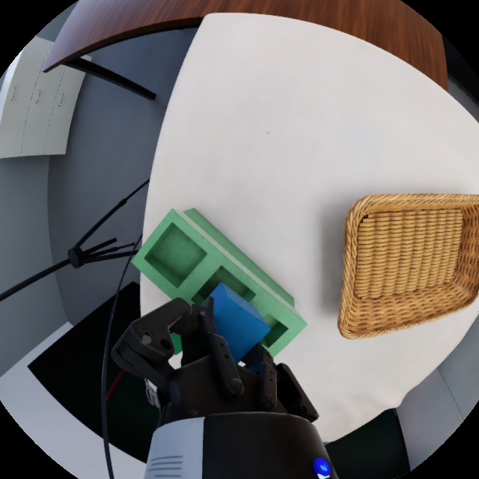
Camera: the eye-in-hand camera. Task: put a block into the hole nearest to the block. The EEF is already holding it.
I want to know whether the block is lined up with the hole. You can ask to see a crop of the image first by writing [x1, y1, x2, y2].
[150, 220, 310, 380]
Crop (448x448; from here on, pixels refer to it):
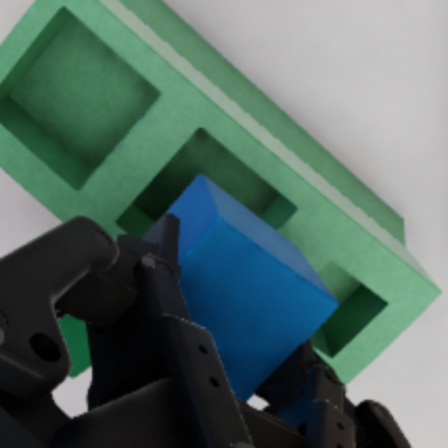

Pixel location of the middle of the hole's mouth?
(206, 217)

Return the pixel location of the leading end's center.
(207, 260)

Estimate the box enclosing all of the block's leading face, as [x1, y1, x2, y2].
[113, 171, 298, 338]

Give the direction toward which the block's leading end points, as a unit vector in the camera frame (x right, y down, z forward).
[-0.19, -0.05, 0.98]

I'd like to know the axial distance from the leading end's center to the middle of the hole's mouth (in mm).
9.2

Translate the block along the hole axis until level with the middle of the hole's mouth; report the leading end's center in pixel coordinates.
(207, 250)

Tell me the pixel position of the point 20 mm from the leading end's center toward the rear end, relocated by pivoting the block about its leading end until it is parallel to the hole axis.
(206, 285)

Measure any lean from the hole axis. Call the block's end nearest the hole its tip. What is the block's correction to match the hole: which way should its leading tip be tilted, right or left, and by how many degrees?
Right, 7 degrees

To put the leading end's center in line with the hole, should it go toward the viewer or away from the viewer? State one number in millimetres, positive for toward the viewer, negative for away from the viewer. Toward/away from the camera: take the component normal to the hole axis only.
14.2

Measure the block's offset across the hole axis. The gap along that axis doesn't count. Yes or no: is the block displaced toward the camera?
No
